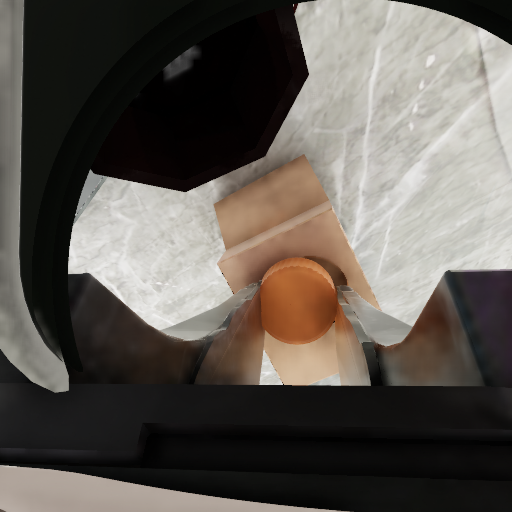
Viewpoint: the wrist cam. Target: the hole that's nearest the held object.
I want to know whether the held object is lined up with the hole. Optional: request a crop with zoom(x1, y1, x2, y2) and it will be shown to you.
zoom(230, 220, 400, 390)
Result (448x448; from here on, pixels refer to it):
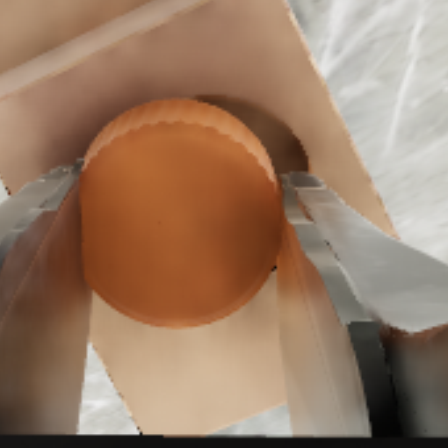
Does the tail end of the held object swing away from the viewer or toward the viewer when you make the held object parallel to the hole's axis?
away
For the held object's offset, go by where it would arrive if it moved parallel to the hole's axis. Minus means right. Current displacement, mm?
4.8 mm
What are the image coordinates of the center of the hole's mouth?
(210, 194)
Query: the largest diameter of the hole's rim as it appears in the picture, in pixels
208 px
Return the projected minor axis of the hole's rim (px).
194 px
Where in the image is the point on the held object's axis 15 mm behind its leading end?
(174, 227)
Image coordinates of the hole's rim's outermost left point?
(107, 192)
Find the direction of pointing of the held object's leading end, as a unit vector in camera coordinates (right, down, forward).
[0.11, -0.17, 0.98]
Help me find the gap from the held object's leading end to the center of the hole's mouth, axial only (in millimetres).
1.6 mm
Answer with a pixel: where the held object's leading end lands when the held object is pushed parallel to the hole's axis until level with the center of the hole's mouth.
(176, 193)
